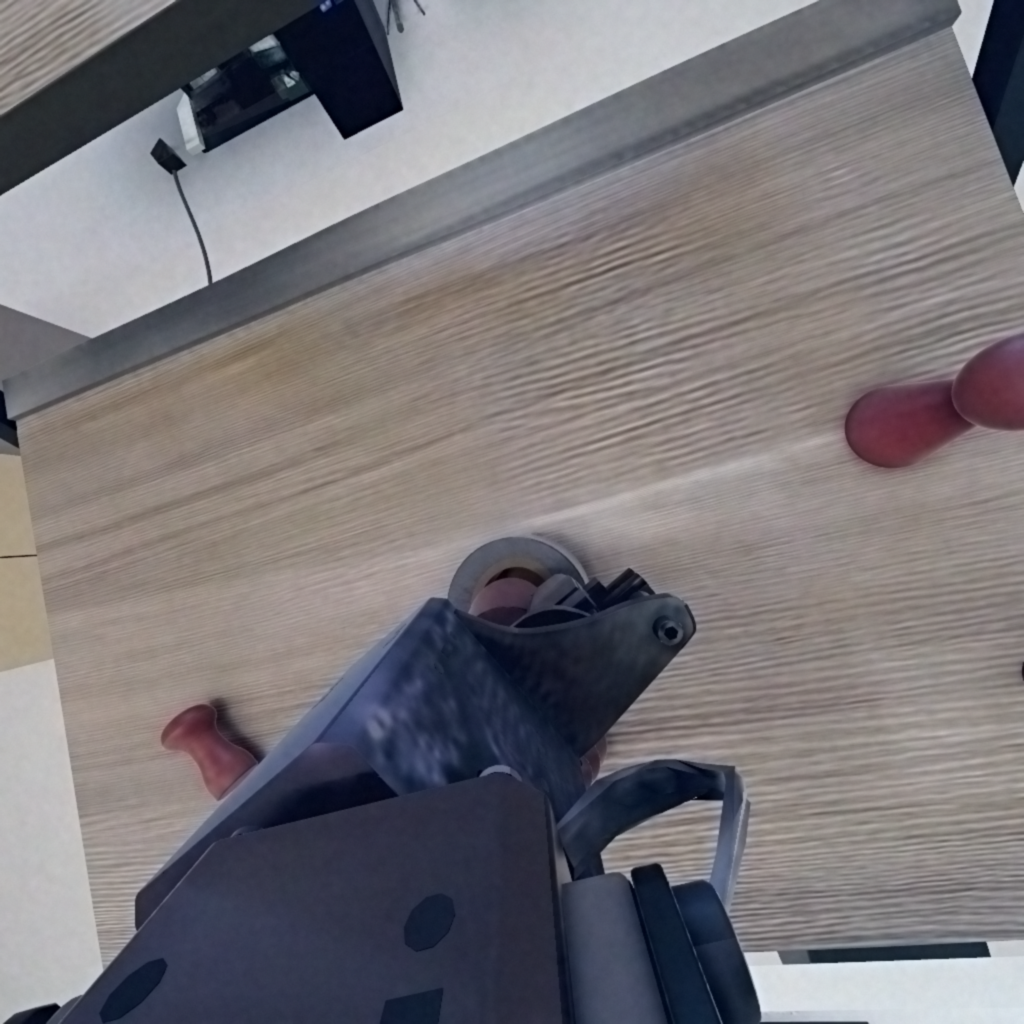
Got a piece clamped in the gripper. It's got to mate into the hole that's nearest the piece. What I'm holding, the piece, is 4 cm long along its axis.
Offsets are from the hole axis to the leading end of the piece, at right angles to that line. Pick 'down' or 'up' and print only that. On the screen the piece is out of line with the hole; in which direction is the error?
down
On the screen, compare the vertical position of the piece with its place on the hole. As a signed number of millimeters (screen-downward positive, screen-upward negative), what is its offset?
+2.1 mm
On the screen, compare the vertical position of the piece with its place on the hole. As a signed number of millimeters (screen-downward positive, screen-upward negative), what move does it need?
-2.1 mm
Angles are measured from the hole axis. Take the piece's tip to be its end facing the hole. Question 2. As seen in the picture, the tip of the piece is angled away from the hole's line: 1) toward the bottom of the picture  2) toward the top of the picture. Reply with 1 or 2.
2
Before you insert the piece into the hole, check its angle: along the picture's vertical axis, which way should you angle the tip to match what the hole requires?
Down
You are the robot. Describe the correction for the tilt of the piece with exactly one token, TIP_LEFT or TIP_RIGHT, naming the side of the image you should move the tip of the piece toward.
TIP_RIGHT
